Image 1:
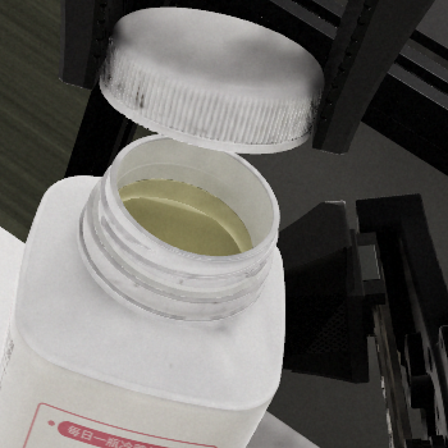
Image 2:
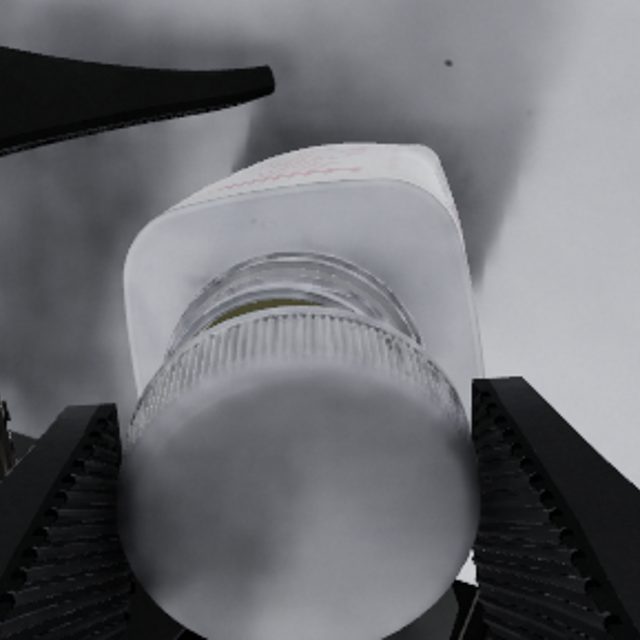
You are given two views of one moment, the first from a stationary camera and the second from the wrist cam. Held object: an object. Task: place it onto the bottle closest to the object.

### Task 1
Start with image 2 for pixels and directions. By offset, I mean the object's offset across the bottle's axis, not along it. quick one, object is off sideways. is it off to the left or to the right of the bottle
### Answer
to the right
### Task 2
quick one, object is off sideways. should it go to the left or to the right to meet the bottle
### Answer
to the left
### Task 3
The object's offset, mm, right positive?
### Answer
4 mm
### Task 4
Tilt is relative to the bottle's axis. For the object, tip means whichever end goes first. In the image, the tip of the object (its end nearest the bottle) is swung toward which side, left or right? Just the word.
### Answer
left
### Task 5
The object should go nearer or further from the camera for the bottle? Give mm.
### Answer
Further, 4 mm.
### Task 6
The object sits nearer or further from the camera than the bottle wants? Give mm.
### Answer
Nearer, 4 mm.
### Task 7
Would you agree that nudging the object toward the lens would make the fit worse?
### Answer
Yes
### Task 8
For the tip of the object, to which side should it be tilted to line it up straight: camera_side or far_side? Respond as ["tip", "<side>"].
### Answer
["tip", "far_side"]
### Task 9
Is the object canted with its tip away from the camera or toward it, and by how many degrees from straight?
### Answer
Tip toward the camera, 12°
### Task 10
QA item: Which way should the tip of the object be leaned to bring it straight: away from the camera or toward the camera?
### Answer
The tip should be leaned 12° away from the camera.
